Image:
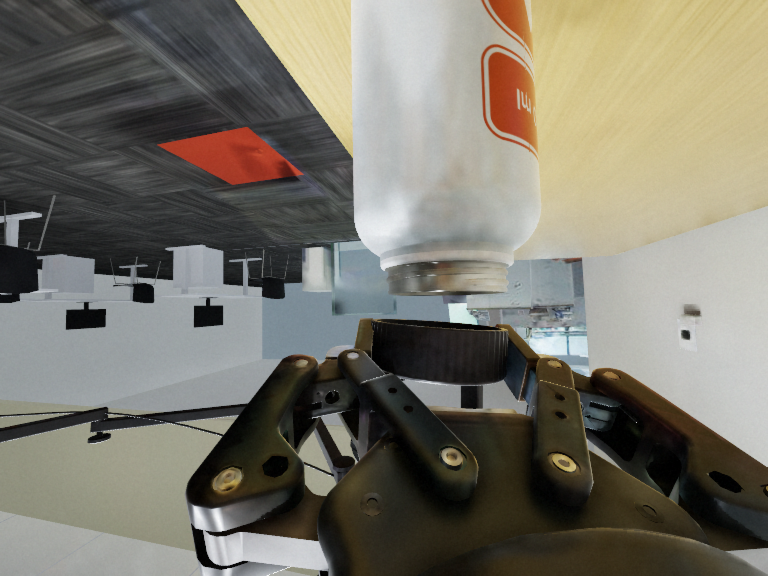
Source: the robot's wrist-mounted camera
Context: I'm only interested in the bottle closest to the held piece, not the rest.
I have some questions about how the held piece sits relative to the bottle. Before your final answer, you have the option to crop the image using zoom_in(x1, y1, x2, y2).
zoom_in(330, 250, 550, 470)
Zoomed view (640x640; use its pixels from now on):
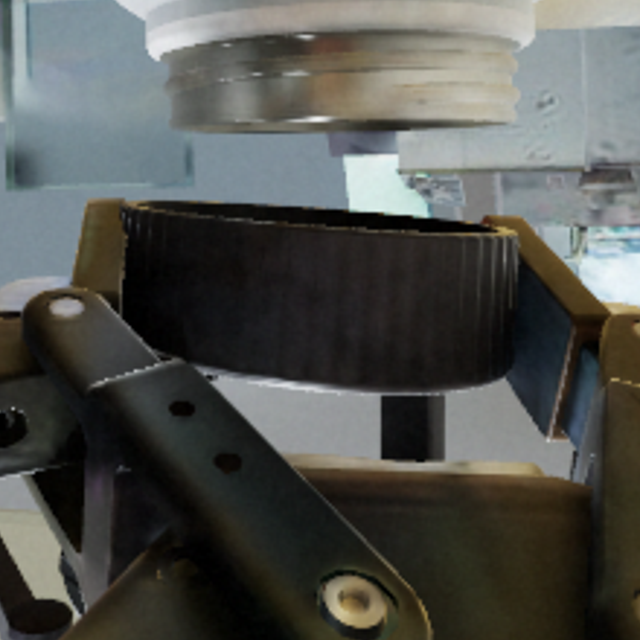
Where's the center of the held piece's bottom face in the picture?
(312, 214)
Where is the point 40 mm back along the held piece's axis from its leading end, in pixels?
(299, 444)
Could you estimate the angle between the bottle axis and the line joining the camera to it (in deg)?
88°
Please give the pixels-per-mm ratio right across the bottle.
5.9
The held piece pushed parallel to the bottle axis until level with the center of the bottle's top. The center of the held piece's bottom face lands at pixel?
(310, 128)
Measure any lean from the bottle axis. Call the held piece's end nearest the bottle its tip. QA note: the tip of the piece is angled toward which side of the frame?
Right
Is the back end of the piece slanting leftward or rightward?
It slants leftward.
